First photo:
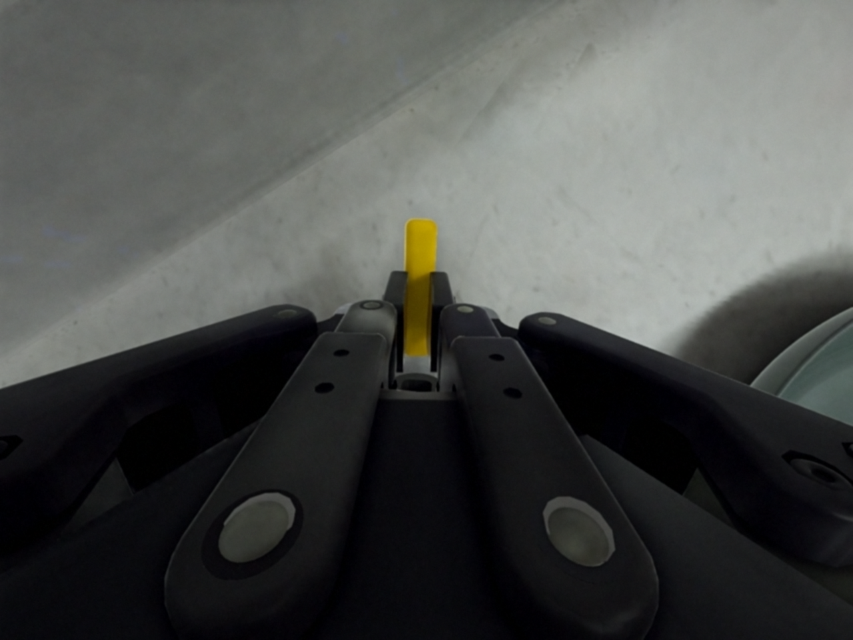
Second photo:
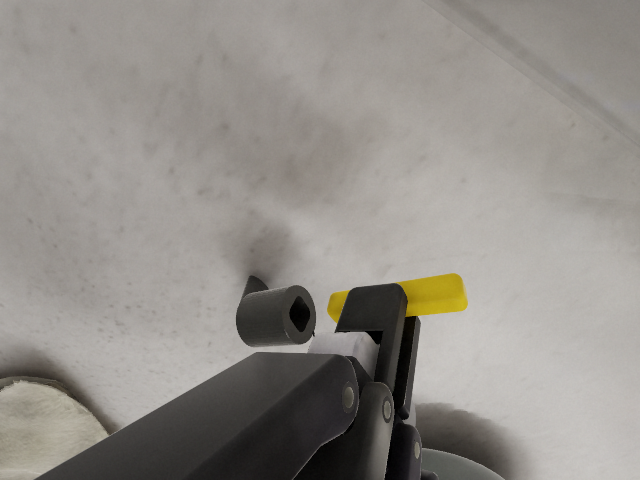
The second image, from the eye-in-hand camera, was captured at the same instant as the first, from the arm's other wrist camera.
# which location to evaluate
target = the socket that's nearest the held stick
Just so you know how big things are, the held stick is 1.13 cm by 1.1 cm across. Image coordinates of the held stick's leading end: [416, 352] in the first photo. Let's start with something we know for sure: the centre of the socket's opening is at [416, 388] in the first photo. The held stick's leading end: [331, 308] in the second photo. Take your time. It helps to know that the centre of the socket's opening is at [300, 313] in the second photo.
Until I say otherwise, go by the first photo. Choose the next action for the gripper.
Twist the held stick 11° clockwise, as seen from its tail end. Then slide it straight in.
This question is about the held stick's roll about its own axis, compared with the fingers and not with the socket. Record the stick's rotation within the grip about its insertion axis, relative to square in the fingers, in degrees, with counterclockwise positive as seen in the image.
+6°
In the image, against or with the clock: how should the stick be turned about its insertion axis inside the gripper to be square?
with the clock
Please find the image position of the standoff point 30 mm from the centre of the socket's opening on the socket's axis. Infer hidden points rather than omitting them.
[418, 322]
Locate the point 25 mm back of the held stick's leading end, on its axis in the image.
[418, 294]
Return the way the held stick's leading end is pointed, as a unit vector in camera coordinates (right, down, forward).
[-0.04, 0.94, 0.34]
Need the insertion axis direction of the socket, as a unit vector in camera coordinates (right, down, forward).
[-0.04, 0.94, 0.35]
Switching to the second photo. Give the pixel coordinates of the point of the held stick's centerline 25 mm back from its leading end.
[388, 301]
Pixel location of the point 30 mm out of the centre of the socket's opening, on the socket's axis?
[360, 306]
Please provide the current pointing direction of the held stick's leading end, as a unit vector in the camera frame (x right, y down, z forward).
[-0.84, 0.22, 0.49]
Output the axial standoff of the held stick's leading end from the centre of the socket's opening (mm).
17
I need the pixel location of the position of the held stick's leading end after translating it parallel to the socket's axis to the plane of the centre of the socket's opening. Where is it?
[299, 312]
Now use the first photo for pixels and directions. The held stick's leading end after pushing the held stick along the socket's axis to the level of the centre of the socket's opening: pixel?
[415, 387]
